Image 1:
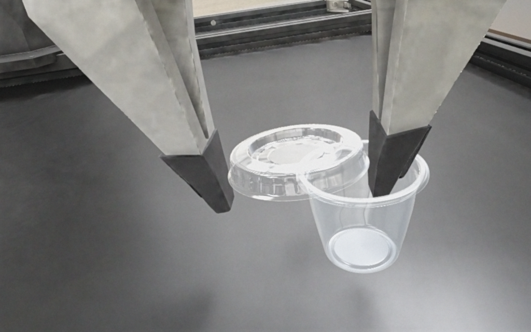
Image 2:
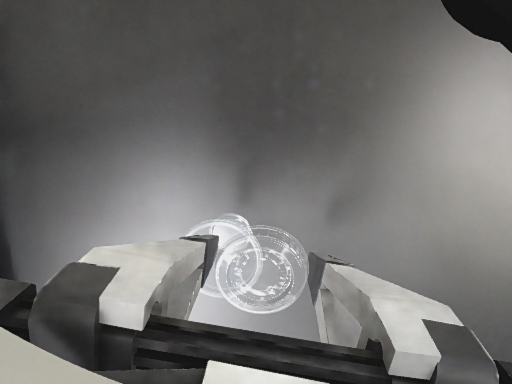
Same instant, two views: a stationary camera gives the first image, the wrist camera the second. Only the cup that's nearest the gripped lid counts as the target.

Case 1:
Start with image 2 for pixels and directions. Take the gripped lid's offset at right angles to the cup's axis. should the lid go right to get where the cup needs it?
no

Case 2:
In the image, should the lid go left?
Yes

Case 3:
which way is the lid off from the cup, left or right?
right

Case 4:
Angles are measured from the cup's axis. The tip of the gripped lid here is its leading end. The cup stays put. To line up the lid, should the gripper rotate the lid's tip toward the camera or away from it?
Rotate the tip 4° away from the camera.

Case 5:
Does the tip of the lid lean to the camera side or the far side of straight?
It leans to the camera side, by 4°.

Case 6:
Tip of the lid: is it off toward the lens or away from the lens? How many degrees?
Toward the lens, 4°

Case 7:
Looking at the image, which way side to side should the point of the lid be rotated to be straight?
Right

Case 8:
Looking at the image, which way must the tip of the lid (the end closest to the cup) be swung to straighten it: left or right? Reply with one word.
right

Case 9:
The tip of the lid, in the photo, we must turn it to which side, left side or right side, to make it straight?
right
